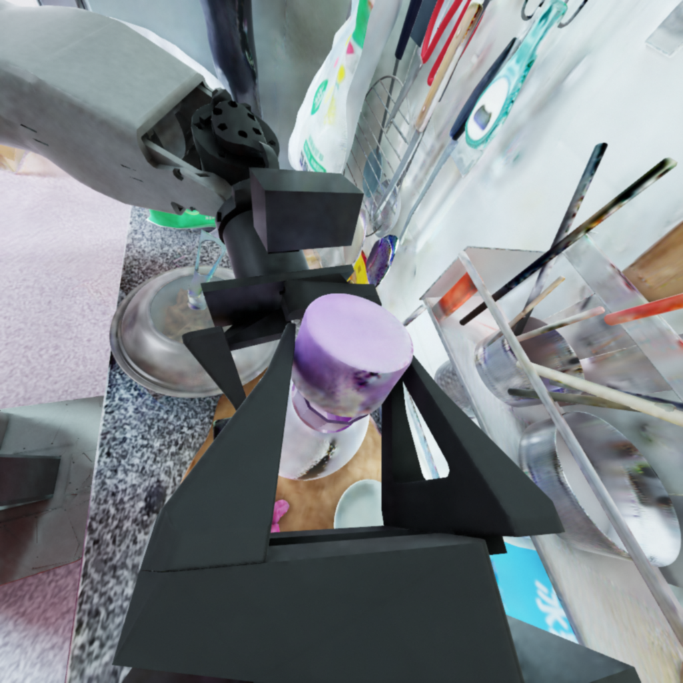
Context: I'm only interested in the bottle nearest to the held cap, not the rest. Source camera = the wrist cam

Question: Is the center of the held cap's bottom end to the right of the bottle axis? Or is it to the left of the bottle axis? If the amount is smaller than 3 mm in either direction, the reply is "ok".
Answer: left

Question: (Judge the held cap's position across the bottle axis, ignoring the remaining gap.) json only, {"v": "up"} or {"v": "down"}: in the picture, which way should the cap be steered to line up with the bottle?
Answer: {"v": "down"}

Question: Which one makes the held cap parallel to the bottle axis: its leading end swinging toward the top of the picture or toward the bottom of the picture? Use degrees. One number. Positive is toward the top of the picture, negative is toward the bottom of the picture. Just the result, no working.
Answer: 19

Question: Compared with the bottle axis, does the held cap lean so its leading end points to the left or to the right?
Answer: left
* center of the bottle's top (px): (341,381)
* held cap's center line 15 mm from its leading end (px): (351,348)
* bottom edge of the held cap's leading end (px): (346,417)
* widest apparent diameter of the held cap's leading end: 105 px
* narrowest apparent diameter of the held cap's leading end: 77 px
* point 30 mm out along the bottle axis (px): (362,360)
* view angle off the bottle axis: 24 degrees
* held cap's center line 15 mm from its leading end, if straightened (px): (350,357)
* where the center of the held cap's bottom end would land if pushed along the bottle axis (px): (334,377)
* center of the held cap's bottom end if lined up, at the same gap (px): (348,374)
